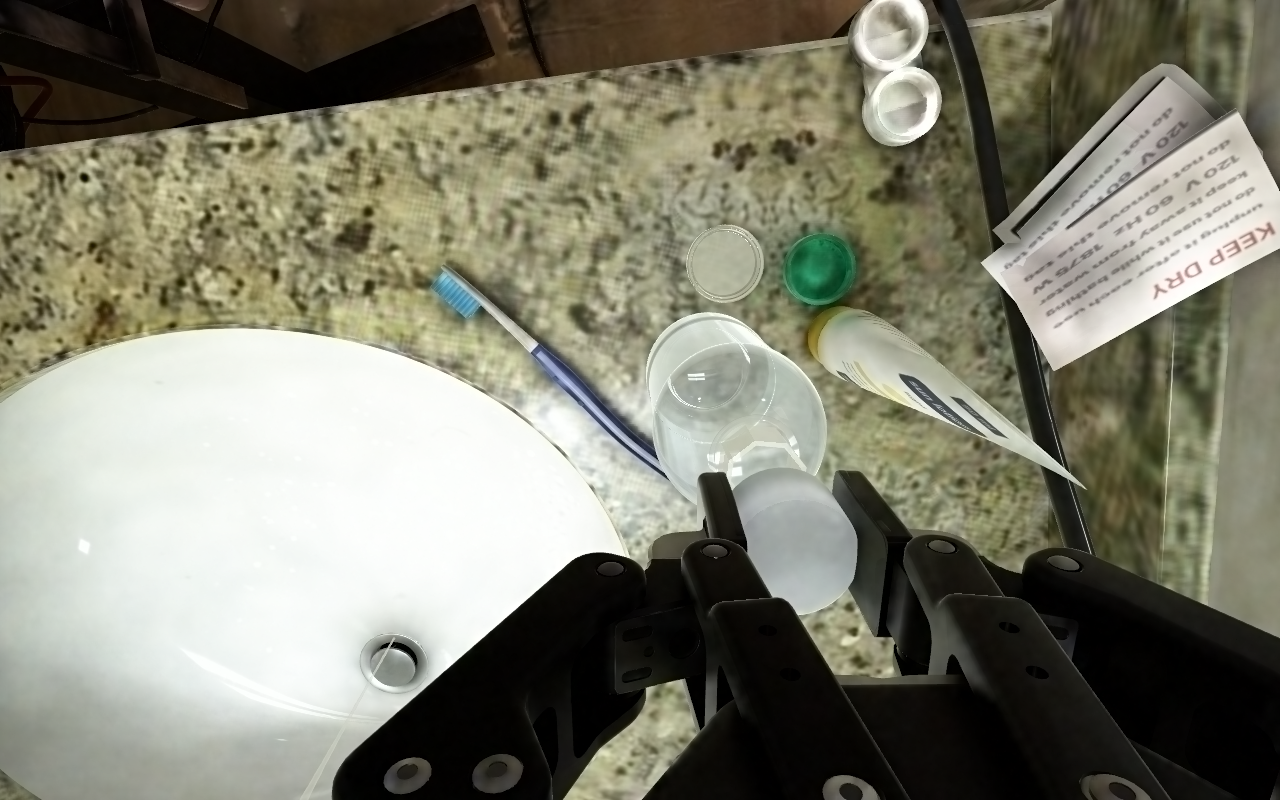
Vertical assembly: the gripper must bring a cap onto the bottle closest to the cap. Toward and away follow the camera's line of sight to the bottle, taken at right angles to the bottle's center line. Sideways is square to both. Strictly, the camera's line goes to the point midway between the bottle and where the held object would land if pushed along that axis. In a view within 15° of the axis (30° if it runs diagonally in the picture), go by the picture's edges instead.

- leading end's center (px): (778, 523)
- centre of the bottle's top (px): (765, 479)
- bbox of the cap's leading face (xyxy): [719, 467, 838, 576]
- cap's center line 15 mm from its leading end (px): (792, 552)
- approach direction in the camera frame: [0.00, -0.24, 0.97]
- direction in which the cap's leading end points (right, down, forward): [-0.01, -0.26, 0.97]
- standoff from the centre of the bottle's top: 28.1 mm
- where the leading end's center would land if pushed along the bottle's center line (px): (758, 482)
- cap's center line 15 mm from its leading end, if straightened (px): (792, 551)
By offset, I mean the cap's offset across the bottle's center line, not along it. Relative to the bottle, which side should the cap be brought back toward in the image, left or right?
Right
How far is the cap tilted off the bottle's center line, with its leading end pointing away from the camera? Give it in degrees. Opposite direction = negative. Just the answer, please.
-1.1
